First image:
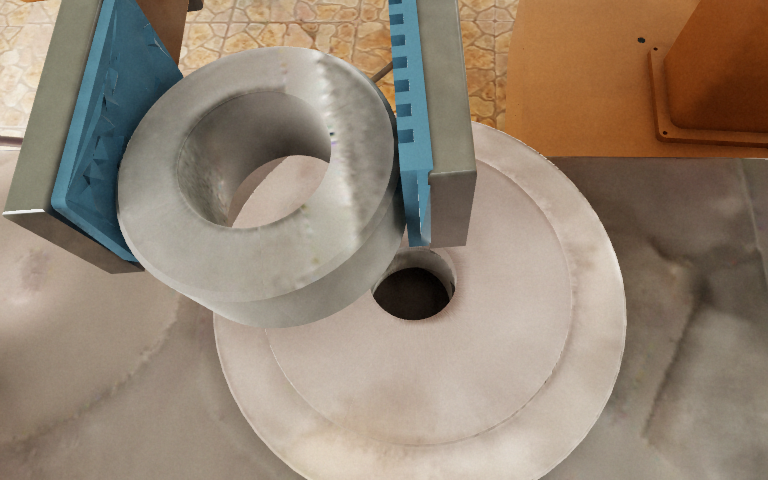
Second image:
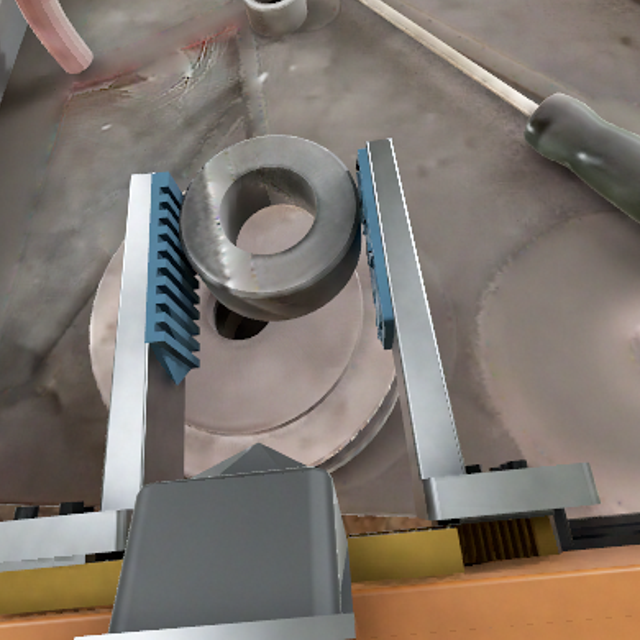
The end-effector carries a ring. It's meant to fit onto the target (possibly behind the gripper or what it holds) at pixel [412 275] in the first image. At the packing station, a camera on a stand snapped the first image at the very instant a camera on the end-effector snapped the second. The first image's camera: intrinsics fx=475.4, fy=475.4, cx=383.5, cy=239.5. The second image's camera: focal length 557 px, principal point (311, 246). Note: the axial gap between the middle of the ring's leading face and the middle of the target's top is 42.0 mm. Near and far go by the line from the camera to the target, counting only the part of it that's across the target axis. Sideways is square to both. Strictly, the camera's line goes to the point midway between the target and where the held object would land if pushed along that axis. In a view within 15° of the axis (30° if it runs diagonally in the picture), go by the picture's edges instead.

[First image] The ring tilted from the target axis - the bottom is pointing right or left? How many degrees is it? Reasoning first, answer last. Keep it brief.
Bottom at (289, 210)
10 mm back along its center line: (271, 182)
If it were straight, that would be at (273, 182)
The difference has a component of 1.3 px left
At about 6.28 px/mm, that's 1.3 / 6.28 = 0.2 mm
Its upper end leans asin(0.2 / 10) = 1° that way, so its bottom points right
Final answer: 1 degree right
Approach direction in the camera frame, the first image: [0.08, 0.39, 0.92]
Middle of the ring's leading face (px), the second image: (279, 242)
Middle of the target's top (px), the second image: (239, 307)
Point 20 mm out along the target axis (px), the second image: (223, 285)
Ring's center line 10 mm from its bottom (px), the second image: (272, 225)
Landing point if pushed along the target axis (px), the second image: (302, 297)
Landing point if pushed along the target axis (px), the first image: (332, 282)

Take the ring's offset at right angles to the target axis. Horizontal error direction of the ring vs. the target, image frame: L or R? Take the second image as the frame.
R
